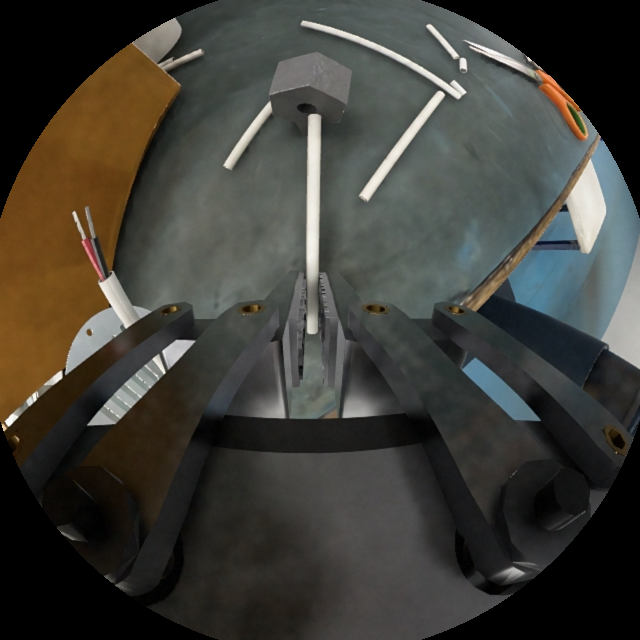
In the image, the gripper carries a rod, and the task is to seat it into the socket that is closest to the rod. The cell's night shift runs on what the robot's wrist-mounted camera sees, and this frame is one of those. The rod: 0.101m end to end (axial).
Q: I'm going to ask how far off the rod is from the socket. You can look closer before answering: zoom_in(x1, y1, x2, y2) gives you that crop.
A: zoom_in(270, 80, 370, 180)
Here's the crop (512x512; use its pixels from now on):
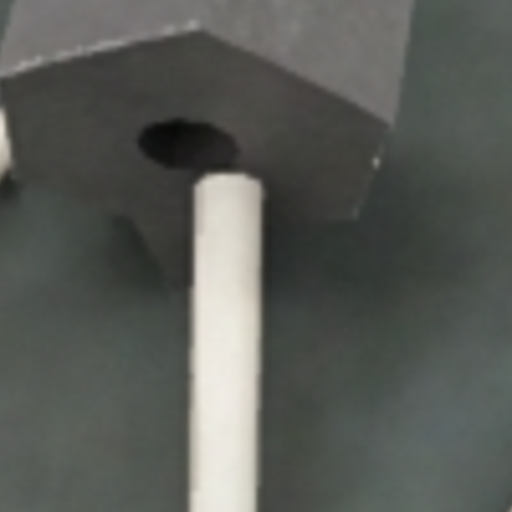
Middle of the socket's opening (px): (188, 146)
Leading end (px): (229, 186)
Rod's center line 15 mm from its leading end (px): (226, 340)
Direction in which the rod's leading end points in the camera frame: [0.02, -0.90, -0.43]
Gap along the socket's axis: 2 mm
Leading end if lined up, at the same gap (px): (184, 164)
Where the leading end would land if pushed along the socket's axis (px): (232, 168)
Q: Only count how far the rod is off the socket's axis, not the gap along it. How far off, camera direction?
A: 3 mm too far from the camera.
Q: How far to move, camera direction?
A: 3 mm toward the camera.
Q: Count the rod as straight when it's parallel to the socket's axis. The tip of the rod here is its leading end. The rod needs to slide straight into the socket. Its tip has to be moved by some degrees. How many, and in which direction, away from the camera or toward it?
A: 7 degrees, away from the camera.
